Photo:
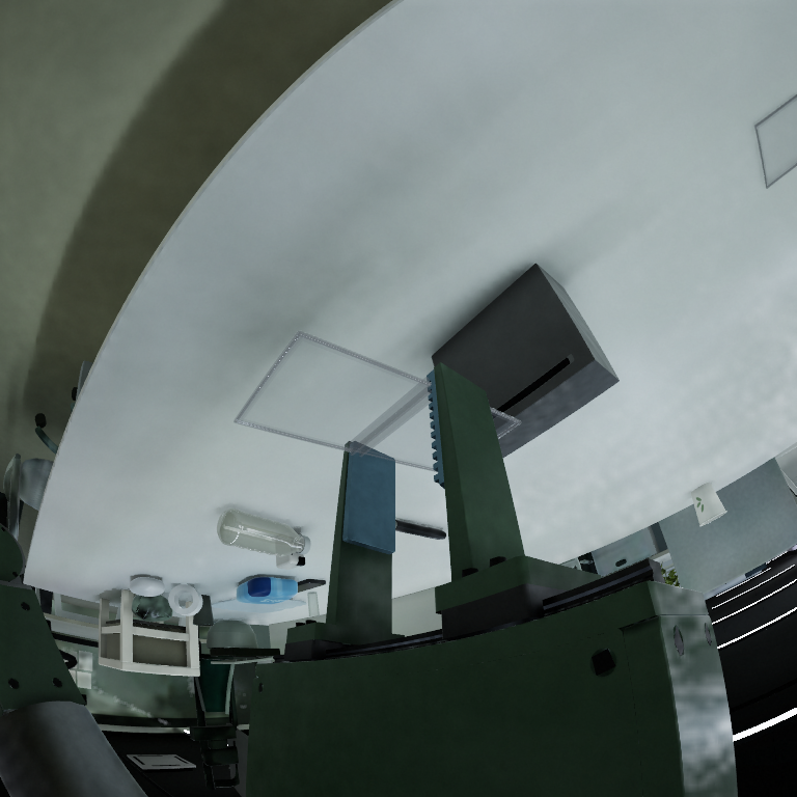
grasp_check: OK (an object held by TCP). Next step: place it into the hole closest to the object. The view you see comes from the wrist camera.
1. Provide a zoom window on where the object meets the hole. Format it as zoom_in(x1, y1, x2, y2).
zoom_in(170, 230, 630, 690)
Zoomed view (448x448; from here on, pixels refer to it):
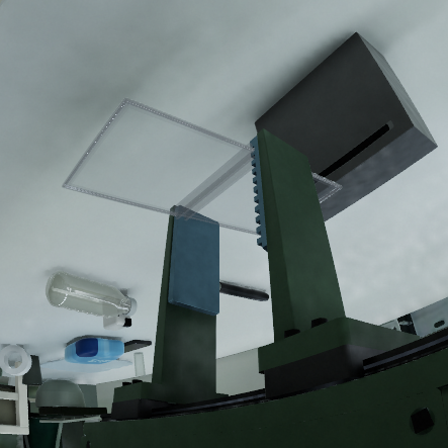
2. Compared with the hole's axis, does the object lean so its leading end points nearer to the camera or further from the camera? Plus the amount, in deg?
1° further
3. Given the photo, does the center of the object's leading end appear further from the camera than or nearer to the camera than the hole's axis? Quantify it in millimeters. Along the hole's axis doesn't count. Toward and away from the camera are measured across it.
8.2 mm further
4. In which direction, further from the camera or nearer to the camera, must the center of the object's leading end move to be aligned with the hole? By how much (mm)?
8.2 mm nearer
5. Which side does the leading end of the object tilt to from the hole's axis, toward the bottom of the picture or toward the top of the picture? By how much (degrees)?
0°
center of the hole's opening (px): (345, 158)
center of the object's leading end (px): (301, 213)
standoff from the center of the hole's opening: 6.2 mm
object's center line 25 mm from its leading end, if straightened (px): (265, 202)
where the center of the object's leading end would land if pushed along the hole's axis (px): (309, 215)
